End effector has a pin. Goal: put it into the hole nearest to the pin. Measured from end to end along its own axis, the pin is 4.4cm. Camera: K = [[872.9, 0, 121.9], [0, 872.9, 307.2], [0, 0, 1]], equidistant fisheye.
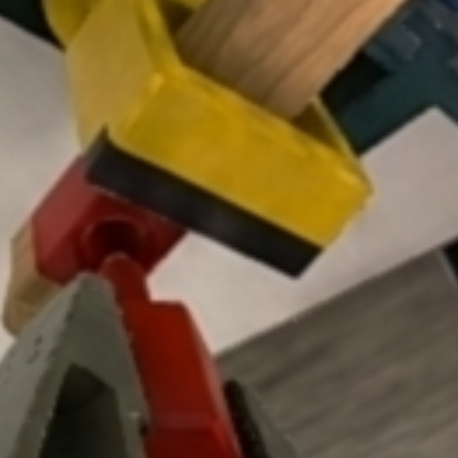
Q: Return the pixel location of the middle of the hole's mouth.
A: (116, 249)
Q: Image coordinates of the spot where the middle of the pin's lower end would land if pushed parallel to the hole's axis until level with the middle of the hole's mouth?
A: (112, 235)
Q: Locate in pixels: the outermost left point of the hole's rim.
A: (78, 256)
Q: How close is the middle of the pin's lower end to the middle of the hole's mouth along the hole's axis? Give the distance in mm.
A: 6.3 mm
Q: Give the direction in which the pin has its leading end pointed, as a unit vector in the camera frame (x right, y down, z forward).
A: [-0.10, -0.55, 0.83]
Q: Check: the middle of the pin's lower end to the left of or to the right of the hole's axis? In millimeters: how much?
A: left, 0.2 mm
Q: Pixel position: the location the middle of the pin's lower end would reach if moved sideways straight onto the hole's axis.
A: (120, 276)
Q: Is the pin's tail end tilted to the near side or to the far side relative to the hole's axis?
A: near side
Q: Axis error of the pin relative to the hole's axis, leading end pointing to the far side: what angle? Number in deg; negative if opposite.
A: 8.3
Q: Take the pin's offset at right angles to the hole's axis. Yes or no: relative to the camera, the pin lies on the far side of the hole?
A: No
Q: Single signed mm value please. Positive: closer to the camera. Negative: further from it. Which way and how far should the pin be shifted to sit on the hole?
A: -2.8
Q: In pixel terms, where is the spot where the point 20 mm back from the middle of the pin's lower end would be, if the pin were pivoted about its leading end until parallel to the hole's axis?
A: (135, 361)
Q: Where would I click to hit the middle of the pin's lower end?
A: (116, 261)
